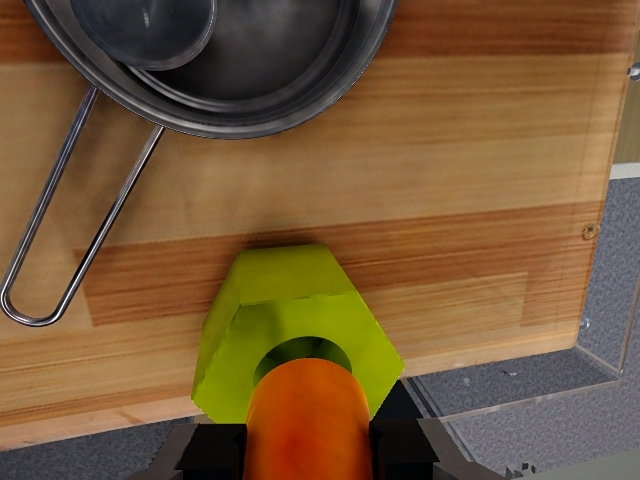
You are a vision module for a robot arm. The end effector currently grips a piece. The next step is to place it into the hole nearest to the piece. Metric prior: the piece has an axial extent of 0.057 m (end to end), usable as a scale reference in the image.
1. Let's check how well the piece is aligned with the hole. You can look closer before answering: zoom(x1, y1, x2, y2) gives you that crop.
zoom(140, 190, 430, 480)
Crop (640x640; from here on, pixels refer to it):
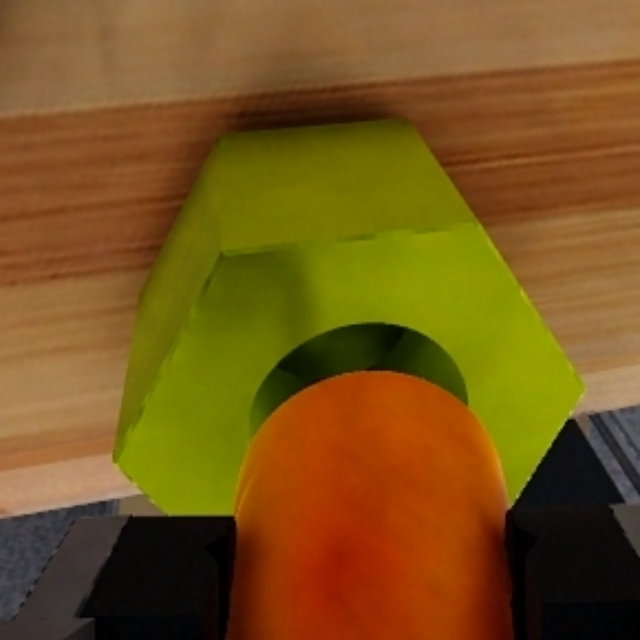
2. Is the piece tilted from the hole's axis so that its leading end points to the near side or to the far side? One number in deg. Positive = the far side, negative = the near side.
8.4
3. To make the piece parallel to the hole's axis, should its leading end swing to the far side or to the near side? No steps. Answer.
Near side
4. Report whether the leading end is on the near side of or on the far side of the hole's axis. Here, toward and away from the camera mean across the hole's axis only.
Near side
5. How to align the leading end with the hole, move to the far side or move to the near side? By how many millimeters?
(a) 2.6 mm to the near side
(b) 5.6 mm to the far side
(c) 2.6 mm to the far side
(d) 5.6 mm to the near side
b
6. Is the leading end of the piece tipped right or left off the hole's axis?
Right
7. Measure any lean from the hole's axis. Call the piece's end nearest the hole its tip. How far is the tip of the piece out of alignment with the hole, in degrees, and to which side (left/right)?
8.0 degrees, right
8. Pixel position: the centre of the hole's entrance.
[362, 425]
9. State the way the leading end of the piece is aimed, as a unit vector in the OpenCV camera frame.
[-0.04, -0.20, 0.98]
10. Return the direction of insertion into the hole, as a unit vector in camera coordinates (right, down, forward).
[-0.20, -0.30, 0.93]
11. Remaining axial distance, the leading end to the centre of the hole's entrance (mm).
18.8 mm
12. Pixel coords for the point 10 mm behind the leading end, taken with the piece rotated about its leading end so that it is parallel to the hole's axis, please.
[391, 563]
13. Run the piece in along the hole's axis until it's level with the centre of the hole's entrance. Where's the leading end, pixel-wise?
[349, 394]
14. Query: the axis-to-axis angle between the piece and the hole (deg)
11.6
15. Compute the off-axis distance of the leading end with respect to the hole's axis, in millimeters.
5.7
